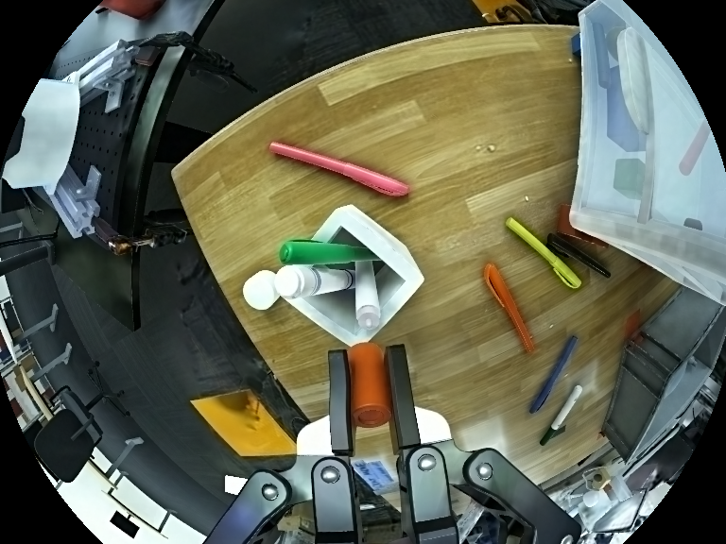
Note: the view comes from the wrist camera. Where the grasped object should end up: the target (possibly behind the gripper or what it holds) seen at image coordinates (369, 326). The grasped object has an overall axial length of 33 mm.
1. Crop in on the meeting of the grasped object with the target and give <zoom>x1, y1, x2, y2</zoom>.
<zoom>310, 310, 450, 450</zoom>
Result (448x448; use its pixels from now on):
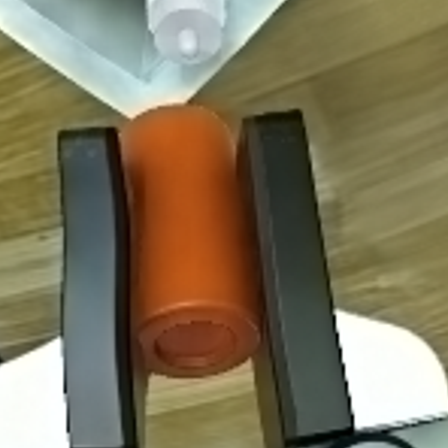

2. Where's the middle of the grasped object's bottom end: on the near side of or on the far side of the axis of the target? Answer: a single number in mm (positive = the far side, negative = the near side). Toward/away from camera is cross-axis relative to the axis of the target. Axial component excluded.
-2

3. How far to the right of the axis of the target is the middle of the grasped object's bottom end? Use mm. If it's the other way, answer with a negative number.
-1

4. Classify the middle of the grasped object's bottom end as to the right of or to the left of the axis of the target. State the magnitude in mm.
1 mm left

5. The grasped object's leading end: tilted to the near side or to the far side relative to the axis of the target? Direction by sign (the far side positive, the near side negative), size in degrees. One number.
-7

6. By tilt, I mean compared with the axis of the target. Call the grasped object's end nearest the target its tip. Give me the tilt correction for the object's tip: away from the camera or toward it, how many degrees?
Away from the camera, 7°
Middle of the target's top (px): (189,53)
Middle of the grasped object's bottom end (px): (174,147)
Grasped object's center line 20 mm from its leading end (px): (186,258)
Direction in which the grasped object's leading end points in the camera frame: [-0.06, -0.39, 0.92]
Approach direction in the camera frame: [0.04, -0.28, 0.96]
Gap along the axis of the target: 31 mm
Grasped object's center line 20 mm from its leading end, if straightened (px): (168,244)
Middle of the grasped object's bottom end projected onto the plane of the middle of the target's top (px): (180,42)
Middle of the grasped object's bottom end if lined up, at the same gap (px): (184,159)
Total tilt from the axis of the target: 9°
